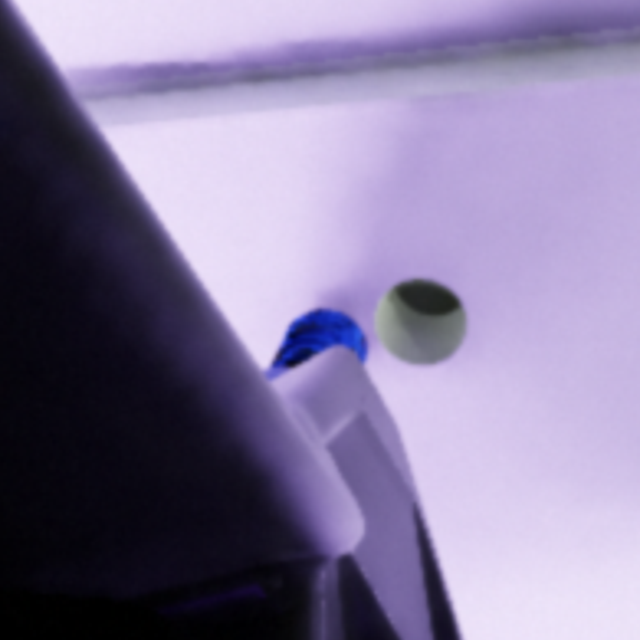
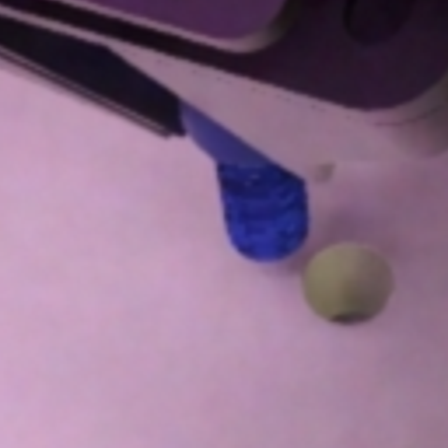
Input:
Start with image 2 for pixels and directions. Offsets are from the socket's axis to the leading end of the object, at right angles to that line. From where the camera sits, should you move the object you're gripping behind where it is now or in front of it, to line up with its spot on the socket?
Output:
In front
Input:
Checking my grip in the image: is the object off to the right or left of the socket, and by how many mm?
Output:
Left, 7 mm
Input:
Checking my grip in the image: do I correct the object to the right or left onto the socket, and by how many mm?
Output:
Right, 7 mm
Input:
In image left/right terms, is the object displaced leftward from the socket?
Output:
Yes
